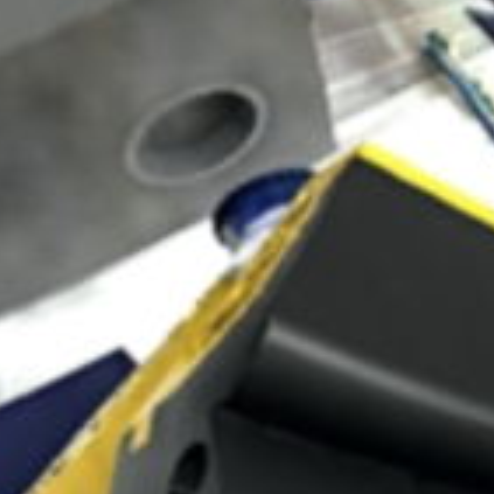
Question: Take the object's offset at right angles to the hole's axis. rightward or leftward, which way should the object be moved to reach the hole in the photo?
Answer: leftward
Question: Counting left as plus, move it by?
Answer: 6 mm
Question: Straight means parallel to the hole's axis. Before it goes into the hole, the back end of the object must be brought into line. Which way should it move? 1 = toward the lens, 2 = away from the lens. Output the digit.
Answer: 2
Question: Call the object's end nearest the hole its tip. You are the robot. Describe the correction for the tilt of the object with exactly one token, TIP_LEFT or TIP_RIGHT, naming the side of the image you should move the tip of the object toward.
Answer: TIP_LEFT
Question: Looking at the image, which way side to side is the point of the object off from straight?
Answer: Right
